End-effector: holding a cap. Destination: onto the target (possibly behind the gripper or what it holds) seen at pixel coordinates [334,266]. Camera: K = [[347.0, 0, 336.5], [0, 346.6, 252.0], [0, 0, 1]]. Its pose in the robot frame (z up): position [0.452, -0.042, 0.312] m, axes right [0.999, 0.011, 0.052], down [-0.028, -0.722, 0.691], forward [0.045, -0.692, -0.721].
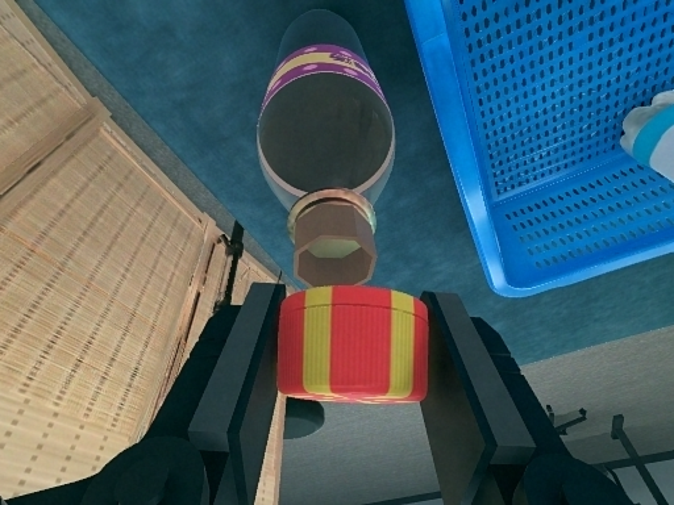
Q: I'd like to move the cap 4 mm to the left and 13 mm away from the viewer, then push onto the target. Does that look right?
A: Not yet. Swing the cap's rear end 7° to the right and 20° toward the viewer, pivoting on its leading end. Then make that move, and push it straight on.

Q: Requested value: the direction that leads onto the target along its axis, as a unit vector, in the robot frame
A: [0.00, 0.00, -1.00]

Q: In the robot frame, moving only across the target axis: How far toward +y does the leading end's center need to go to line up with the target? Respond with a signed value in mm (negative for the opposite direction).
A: -13

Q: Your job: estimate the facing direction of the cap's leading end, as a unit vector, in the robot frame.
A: [0.09, 0.34, -0.94]
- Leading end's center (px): (353, 310)
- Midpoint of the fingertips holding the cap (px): (351, 337)
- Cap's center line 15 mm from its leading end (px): (351, 382)
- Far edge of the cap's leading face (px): (355, 328)
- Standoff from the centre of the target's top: 26 mm
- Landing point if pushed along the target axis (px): (344, 233)
